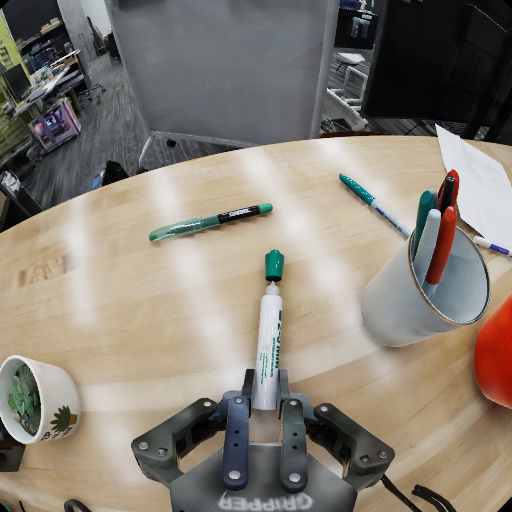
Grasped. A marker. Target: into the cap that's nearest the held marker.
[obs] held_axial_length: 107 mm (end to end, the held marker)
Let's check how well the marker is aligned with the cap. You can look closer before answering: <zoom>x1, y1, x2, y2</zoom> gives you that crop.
<zoom>230, 240, 330, 340</zoom>
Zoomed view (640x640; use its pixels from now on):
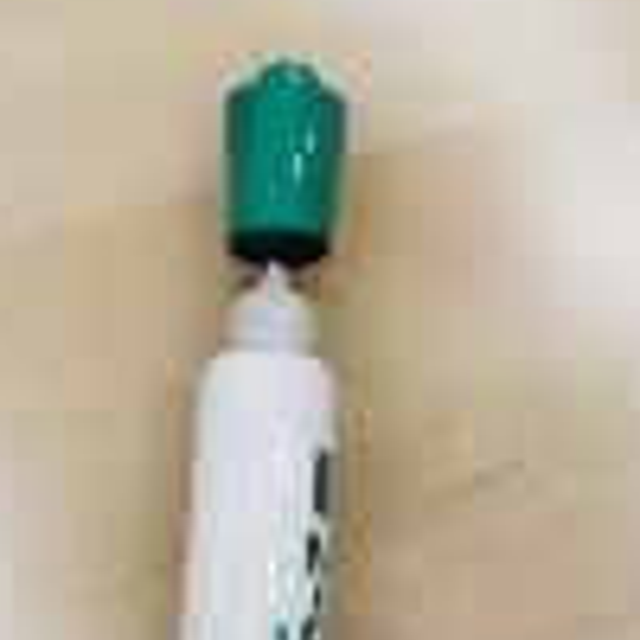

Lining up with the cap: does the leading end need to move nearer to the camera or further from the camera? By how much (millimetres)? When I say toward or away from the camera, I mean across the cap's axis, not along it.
Unclear from this view: probably between 6.0 mm nearer and 4.0 mm further. I'd look again from closer, or from another side.

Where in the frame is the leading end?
(275, 263)

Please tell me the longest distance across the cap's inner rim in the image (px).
100 px

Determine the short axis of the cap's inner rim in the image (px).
38 px

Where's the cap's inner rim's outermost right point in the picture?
(329, 251)

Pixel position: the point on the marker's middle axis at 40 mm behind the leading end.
(258, 554)

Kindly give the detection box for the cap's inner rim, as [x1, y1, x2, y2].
[228, 228, 328, 267]

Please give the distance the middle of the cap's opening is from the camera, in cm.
21.4 cm

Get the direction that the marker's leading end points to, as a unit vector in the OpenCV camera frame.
[0.08, -0.88, 0.47]

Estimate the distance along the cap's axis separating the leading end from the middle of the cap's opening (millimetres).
2.7 mm

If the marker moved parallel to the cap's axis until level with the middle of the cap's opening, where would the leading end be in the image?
(276, 245)
